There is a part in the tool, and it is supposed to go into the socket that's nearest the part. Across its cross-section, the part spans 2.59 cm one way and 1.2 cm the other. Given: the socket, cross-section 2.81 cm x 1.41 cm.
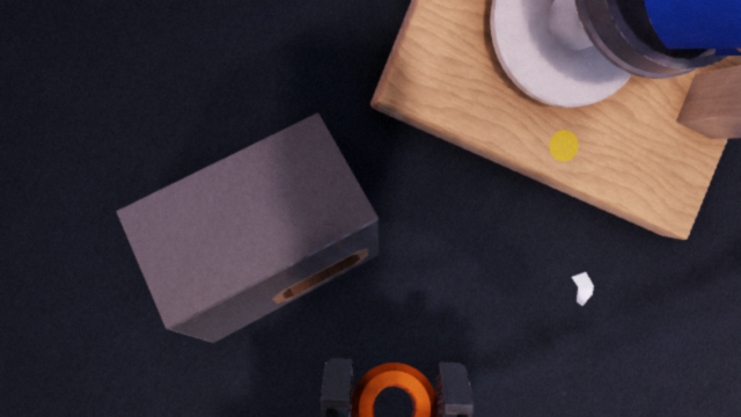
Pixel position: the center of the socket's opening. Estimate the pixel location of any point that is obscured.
(322, 276)
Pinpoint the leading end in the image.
(373, 368)
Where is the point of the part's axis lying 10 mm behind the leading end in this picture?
(389, 398)
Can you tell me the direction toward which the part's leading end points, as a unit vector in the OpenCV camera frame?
[-0.47, -0.84, 0.27]
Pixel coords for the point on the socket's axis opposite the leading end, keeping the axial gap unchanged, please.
(371, 370)
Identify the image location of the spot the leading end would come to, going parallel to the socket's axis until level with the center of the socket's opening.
(323, 273)
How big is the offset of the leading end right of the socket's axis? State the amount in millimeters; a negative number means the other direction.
1
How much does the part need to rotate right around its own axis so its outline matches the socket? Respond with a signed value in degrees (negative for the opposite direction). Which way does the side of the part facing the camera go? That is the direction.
-2
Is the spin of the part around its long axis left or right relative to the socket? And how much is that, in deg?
Right, 2°
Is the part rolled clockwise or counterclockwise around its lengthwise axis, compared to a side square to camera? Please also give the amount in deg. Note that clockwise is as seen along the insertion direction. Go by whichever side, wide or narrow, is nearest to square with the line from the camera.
Clockwise, 2°
